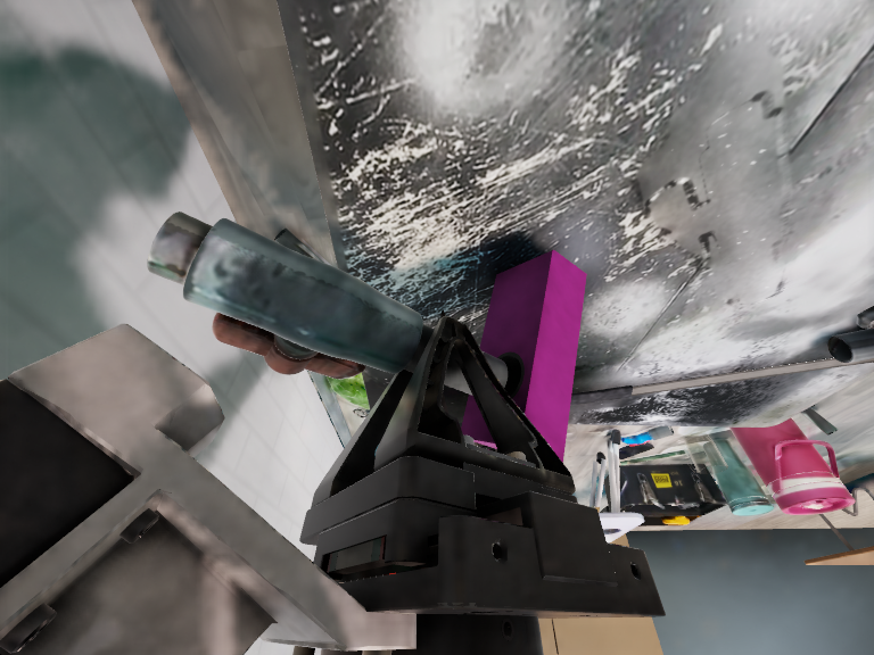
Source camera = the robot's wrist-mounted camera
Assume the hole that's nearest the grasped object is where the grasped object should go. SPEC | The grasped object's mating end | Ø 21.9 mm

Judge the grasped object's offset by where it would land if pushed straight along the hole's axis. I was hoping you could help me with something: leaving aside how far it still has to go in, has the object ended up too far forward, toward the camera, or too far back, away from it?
forward
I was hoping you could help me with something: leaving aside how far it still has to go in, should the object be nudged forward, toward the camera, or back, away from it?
back
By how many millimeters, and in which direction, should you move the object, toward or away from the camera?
2.8 mm away from the camera
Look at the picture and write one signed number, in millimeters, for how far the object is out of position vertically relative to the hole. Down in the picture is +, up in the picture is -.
+3.1 mm
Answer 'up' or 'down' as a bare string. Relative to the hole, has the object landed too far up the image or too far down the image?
down
